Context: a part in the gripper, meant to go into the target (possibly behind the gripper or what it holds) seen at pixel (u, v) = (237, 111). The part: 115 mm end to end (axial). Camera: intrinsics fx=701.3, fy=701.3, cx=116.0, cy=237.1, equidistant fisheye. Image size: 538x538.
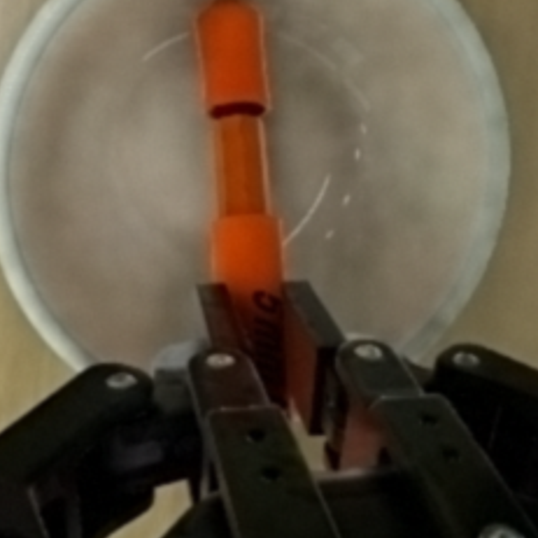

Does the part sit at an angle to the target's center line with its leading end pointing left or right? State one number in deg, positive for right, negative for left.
0

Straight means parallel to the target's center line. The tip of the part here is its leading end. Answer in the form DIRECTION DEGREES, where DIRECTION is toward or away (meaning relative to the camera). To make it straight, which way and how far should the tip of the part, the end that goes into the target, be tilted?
toward 5

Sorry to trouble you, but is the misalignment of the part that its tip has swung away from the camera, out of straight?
Yes
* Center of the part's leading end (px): [237, 124]
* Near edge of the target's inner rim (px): [236, 102]
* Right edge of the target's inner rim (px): [265, 109]
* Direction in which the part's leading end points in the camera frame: [-0.02, -0.97, 0.24]
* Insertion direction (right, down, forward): [-0.05, -0.99, 0.16]
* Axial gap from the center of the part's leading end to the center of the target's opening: 0.0034 m
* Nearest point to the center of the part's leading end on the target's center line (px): [238, 123]
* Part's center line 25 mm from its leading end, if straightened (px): [246, 217]
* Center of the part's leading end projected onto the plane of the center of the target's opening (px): [236, 112]
